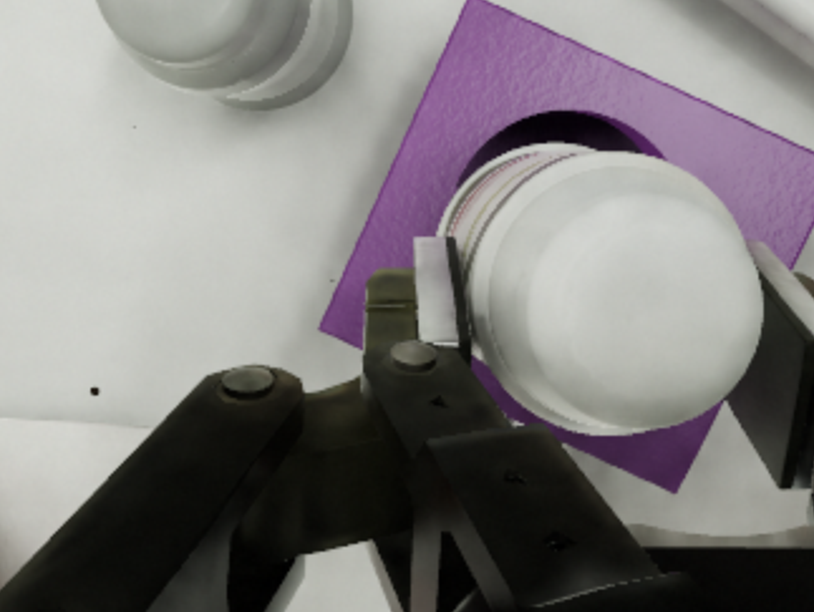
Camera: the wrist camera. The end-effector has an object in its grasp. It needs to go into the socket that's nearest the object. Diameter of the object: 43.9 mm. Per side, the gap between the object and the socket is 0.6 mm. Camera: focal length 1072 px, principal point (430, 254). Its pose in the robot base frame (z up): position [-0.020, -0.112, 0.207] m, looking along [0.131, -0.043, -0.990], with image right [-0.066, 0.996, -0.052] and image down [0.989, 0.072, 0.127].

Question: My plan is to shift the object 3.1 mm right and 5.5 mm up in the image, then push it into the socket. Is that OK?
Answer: No. Tilt the object's tail end 6.1 deg left and 2.8 deg down in the image, pivoting on its leading end. Then make that move, and guide it straight in.

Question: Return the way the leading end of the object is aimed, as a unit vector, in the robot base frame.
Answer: [0.06, -0.10, -0.99]

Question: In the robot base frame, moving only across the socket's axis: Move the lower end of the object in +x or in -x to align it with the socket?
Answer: -x

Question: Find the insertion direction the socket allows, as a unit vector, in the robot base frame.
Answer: [0.00, 0.00, -1.00]

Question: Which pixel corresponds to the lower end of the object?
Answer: (551, 263)

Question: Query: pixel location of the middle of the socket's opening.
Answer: (567, 230)

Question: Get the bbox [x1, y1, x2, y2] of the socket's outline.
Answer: [448, 110, 687, 346]

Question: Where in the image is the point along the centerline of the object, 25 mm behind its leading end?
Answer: (577, 277)

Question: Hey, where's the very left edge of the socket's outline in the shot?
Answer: (447, 229)

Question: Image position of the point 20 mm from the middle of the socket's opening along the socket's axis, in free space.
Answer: (575, 242)

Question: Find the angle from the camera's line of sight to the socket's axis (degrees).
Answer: 7.4 deg

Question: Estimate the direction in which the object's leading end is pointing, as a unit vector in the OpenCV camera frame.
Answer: [-0.05, -0.08, 1.00]

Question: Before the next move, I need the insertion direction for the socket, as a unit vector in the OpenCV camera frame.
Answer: [0.05, -0.13, 0.99]

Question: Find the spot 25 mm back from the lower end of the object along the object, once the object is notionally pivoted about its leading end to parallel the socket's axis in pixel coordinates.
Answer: (561, 284)

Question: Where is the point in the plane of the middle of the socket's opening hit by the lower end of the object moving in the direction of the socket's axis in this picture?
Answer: (549, 258)
